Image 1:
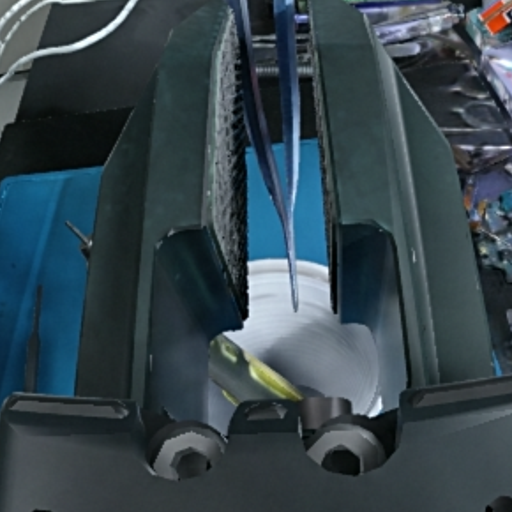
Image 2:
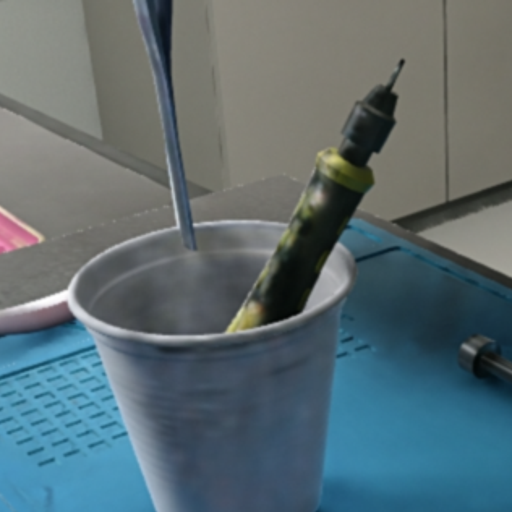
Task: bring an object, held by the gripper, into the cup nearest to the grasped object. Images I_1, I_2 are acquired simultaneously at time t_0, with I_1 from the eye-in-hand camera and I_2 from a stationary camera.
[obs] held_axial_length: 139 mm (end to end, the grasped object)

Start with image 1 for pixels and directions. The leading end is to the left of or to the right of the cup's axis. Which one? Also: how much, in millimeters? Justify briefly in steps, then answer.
Leading end at (296, 300), cup at (269, 353)
Gap along the axis ≈ 12.2 mm
Pushed straight in, it lands at (299, 324)
Its miss has a component of 33.9 px right
Scale that way ≈ 3.54 px/mm
Offset = 33.9 / 3.54 = 9.6 mm
Answer: 9.6 mm right
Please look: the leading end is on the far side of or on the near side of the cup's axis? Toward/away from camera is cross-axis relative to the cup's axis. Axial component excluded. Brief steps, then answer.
Image 1: leading end at (296, 300), cup at (269, 353)
Image 2: leading end at (188, 246), cup at (212, 273)
Let g be the gap along the axis, d the offset away from image 1's camera, and s the offset to the right in image 1
s ≈ 9.6 mm
In image 1 it looks 13.0 mm out along the axis: 0.51 g + 0.86 d - 0.05 s = 13.0
In image 2 it looks 6.7 mm out along the axis: 0.92 g - 0.35 d - 0.18 s = 6.7
Solving: g = 12.3 mm, d = 8.4 mm
Answer: Far side
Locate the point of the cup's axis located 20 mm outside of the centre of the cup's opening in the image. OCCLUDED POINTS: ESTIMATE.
(261, 314)
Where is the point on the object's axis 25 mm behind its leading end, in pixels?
(290, 248)
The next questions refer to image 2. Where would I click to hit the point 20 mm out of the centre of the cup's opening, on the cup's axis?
(203, 194)
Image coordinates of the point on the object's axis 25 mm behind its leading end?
(171, 137)
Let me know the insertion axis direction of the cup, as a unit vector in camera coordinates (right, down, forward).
[0.08, 0.85, 0.52]
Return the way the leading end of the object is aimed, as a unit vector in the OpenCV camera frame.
[0.11, 0.88, 0.47]
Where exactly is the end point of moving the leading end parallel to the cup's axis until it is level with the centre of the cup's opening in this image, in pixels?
(194, 295)
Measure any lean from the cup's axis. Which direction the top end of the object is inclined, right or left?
It is inclined to the left.
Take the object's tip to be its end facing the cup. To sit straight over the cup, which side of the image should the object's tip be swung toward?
Left
